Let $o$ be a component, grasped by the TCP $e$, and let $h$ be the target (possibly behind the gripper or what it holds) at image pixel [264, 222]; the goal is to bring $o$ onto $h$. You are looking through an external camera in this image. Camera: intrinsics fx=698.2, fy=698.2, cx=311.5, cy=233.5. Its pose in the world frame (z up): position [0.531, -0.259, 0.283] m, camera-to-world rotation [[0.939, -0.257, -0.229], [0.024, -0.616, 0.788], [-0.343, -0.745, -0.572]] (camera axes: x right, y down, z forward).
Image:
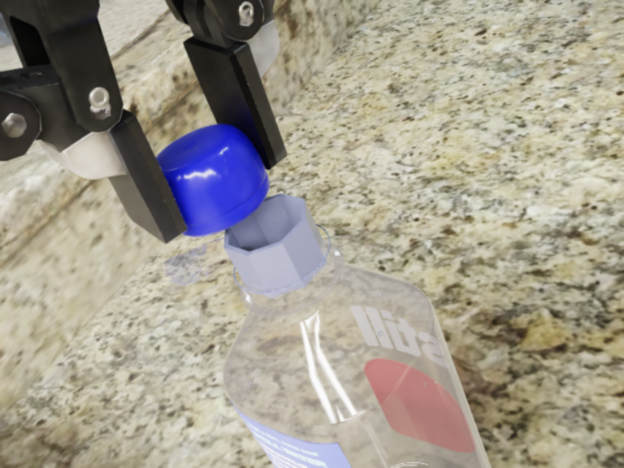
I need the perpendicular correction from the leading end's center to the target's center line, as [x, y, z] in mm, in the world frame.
[12.2, -8.6, 0.0]
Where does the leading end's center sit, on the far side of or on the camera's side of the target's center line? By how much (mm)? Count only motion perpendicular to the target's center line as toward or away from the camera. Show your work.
Leading end at [223, 205], target at [264, 222]
Gap along the axis ≈ 4.0 mm
Pushed straight on, it lands at [228, 216]
Its miss has a component of 22.4 px away from the camera
Scale that way ≈ 1.8 px/mm
Offset = 22.4 / 1.8 = 12.4 mm
Answer: 12.4 mm to the far side
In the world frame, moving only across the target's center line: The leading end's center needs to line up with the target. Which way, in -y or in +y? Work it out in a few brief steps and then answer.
Move right ≈ 8.2 mm, along [0.93, 0.36, 0.00]
Move away from the camera ≈ -12.4 mm, along [-0.36, 0.93, 0.00]
y: 8.2 × 0.36 + -12.4 × 0.93 = -8.6 mm
Answer: -y
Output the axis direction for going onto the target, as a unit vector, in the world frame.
[0.00, 0.00, -1.00]
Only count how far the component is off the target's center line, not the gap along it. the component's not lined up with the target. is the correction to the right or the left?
to the right
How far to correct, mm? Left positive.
-8.2 mm
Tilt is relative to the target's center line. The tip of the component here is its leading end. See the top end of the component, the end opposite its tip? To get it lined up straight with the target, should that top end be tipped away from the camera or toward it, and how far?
Toward the camera, 4 degrees.
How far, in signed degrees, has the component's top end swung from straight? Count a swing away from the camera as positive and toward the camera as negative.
+4°
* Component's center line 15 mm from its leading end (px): [200, 163]
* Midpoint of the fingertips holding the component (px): [210, 187]
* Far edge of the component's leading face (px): [214, 186]
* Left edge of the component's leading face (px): [175, 230]
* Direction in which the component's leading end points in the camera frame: [0.37, 0.78, 0.51]
